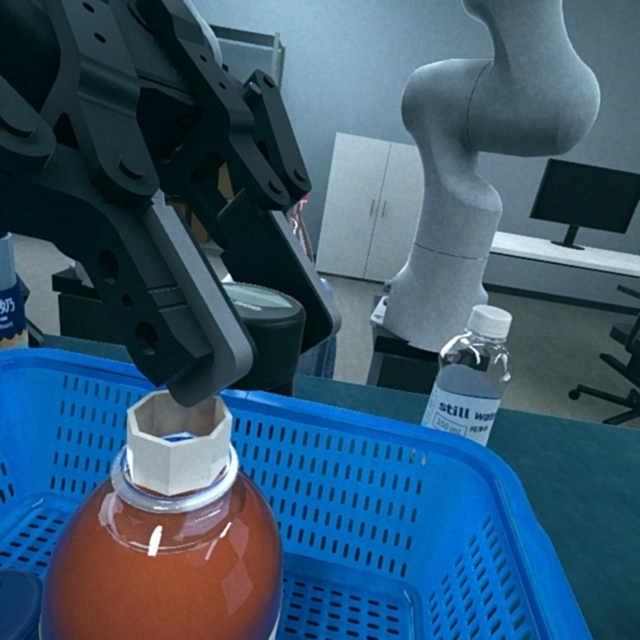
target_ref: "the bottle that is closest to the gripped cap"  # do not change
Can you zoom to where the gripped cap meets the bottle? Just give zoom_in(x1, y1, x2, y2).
zoom_in(100, 170, 470, 540)
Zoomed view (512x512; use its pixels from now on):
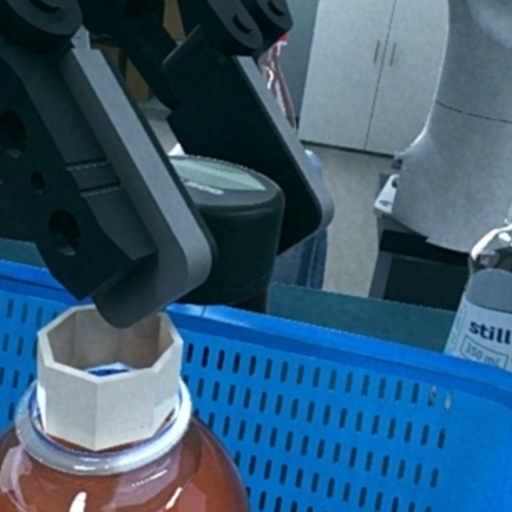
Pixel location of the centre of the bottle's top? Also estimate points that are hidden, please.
[112, 337]
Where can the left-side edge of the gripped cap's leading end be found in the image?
[102, 256]
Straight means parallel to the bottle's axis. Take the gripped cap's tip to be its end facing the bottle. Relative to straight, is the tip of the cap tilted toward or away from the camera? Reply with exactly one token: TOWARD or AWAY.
TOWARD
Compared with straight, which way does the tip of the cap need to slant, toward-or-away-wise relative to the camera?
Away from the camera
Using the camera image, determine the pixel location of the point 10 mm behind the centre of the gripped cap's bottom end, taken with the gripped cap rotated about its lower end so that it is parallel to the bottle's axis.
[194, 215]
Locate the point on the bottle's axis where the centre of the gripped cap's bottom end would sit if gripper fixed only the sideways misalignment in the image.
[115, 274]
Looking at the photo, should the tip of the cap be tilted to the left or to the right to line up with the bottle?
To the right.
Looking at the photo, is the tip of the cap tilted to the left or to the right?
To the left.
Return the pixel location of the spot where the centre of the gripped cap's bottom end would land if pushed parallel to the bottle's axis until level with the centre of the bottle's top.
[183, 324]
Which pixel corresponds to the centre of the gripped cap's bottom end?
[189, 265]
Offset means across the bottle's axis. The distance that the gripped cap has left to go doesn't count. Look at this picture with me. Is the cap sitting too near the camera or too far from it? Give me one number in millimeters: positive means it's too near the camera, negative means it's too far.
-4.7 mm
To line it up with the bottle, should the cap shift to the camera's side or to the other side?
the camera's side
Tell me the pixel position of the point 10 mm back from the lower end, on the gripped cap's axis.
[197, 215]
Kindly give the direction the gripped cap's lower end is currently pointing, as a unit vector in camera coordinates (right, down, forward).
[-0.20, 0.93, 0.31]
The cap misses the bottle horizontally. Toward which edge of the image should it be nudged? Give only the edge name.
left
